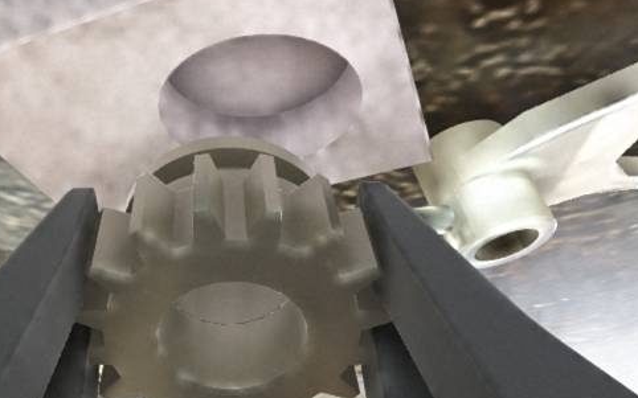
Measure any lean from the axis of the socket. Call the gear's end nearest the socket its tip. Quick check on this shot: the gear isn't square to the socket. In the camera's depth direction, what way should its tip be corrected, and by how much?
Toward the camera, 22°
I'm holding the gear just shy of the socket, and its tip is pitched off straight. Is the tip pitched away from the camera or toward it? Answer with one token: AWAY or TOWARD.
AWAY
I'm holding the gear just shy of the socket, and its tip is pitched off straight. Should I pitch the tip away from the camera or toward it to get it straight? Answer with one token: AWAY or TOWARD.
TOWARD
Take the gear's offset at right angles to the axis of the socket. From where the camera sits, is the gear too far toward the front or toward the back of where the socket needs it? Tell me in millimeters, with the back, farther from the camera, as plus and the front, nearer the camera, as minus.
+6.3 mm
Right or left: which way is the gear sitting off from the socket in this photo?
left
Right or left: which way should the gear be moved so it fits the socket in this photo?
right
